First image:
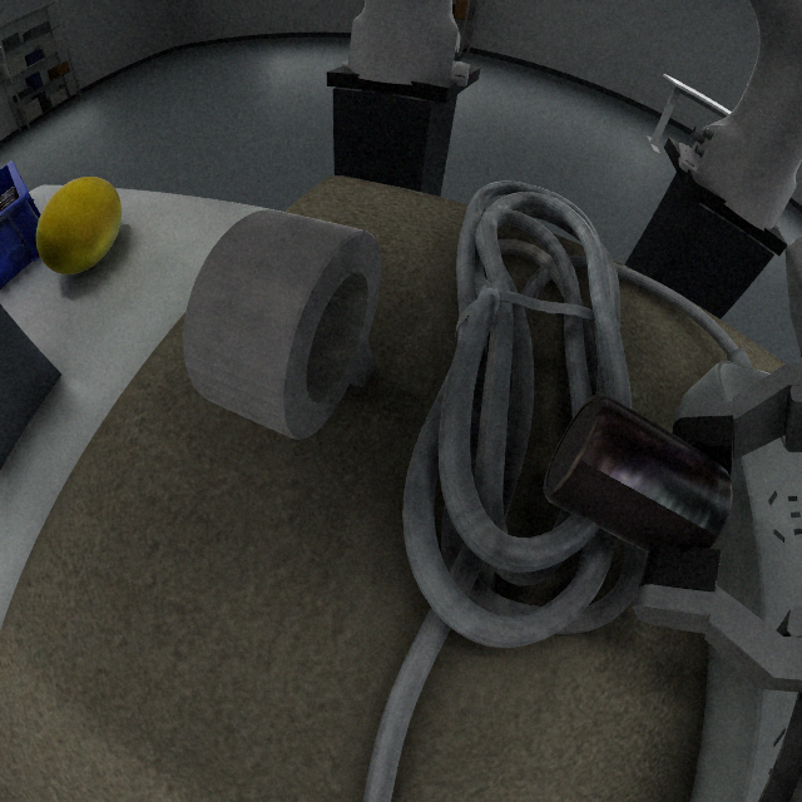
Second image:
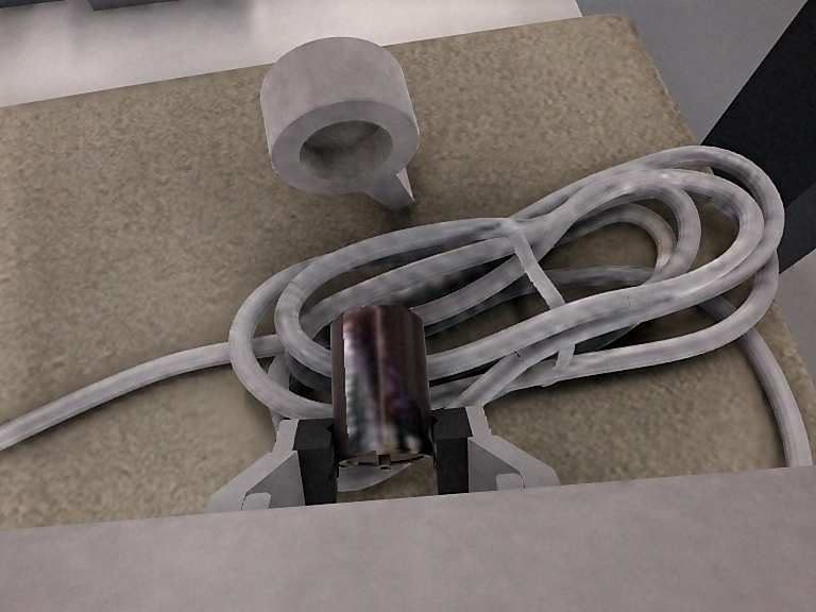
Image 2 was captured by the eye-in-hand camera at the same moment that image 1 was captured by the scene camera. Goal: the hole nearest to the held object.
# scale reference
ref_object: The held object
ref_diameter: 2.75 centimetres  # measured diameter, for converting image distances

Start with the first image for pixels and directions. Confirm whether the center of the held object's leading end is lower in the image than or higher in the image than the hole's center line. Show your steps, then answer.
Leading end at (570, 444), hole at (340, 338)
Gap along the axis ≈ 56.9 mm
Pushed straight in, it lands at (337, 357)
Its miss has a component of 19.0 px down in the image
Scale that way ≈ 4.4 px/mm
Offset = 19.0 / 4.4 = 4.3 mm
So: Lower

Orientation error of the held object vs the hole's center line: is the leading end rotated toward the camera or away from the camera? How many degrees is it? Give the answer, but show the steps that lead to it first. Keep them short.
Leading end at (570, 444)
30 mm back along its center line: (668, 498)
If it were straight, that would be at (670, 483)
The difference has a component of 5.2 px toward the camera
At about 2.14 px/mm, that's 5.2 / 2.14 = 2.4 mm
Its rear end leans asin(2.4 / 30) = 5° that way, so its leading end points away from the camera
So: Away, 5°

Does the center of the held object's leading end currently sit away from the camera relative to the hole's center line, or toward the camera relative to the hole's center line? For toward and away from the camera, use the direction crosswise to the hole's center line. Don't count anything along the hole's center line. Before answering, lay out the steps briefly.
The first image: leading end at (570, 444), hole at (340, 338)
The second image: leading end at (376, 320), hole at (346, 152)
Let g be the gap along the axis, d the offset away from the first image's camera, and s the offset downward in the first image
s ≈ 4.3 mm
In the first image it looks 55.1 mm out along the axis: 0.95 g + 0.31 d - 0.01 s = 55.1
In the second image it looks -2.0 mm across the axis (right is positive): 0.52 d - 0.86 s = -2.0
Solving: g = 57.0 mm, d = 3.3 mm
So: Away

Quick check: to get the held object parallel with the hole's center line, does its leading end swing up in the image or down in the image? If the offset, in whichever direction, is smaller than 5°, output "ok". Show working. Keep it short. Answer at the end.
Leading end at (570, 444)
30 mm back along its center line: (668, 498)
If it were straight, that would be at (670, 483)
The difference has a component of 14.7 px down in the image
At about 4.11 px/mm, that's 14.7 / 4.11 = 3.6 mm
Its rear end leans asin(3.6 / 30) = 7° that way, so its leading end points up in the image
So: Down
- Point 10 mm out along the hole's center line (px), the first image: (381, 353)
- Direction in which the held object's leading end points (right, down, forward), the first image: [-0.87, -0.46, 0.19]
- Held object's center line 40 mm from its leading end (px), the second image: (384, 457)
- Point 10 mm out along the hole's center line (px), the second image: (352, 178)
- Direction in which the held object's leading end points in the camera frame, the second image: [-0.07, -0.93, 0.37]
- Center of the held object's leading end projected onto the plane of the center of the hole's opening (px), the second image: (342, 162)

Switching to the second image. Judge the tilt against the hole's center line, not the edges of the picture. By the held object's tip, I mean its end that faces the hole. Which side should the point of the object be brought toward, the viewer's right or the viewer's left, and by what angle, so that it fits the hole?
The viewer's left, 8°
